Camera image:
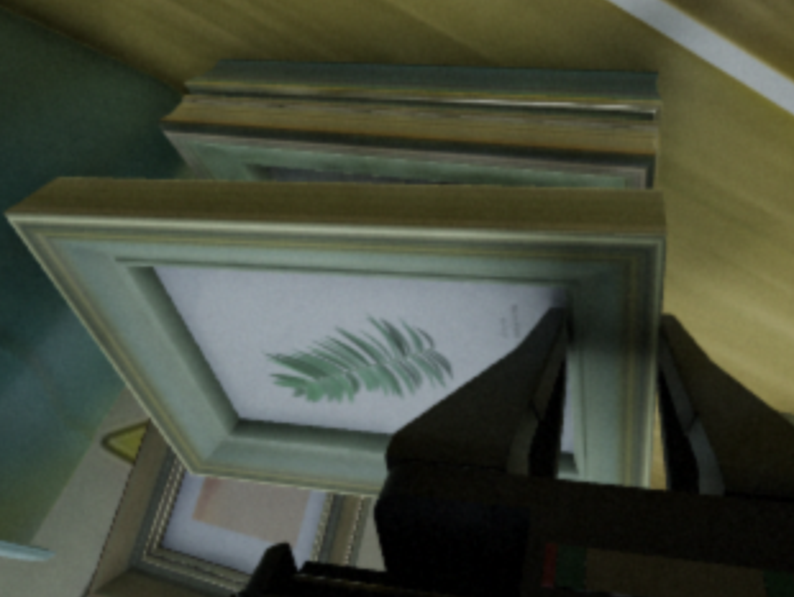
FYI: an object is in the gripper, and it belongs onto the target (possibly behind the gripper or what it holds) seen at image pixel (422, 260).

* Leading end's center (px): (381,342)
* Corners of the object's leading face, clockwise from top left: (58,176), (662,188), (645,478), (218,431)
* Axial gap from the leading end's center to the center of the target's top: 0.0440 m
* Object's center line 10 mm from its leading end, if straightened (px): (369,369)
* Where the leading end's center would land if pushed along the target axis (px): (423,243)

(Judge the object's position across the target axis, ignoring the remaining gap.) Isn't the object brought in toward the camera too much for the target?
Yes

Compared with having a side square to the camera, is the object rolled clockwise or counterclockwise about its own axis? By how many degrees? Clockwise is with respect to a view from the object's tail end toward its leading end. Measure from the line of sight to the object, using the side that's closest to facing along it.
27.9° counterclockwise

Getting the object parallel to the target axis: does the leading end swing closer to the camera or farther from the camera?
Closer
